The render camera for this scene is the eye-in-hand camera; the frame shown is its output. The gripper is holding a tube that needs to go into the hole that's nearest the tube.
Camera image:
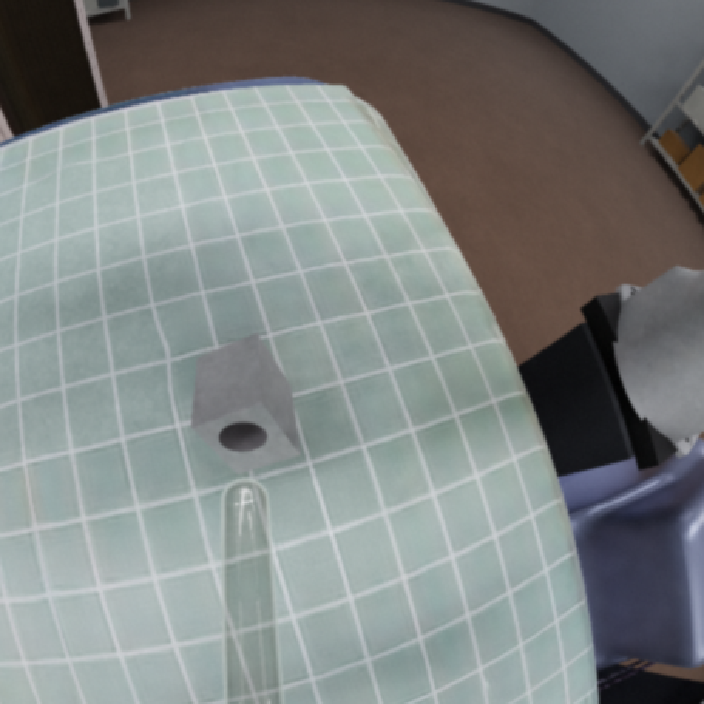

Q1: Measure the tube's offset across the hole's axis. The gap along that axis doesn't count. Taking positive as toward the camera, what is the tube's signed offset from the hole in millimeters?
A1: -2.2 mm

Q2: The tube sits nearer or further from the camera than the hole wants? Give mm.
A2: Further, 2.2 mm.
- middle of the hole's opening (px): [243, 437]
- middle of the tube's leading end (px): [244, 481]
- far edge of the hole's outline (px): [243, 451]
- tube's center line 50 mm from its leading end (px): [249, 599]
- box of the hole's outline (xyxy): [218, 422, 267, 451]
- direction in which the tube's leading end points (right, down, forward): [-0.06, -0.71, 0.71]
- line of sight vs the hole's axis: 52 degrees
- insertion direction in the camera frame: [-0.06, -0.71, 0.70]
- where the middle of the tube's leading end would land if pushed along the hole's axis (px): [242, 440]
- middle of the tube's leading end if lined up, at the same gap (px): [244, 478]
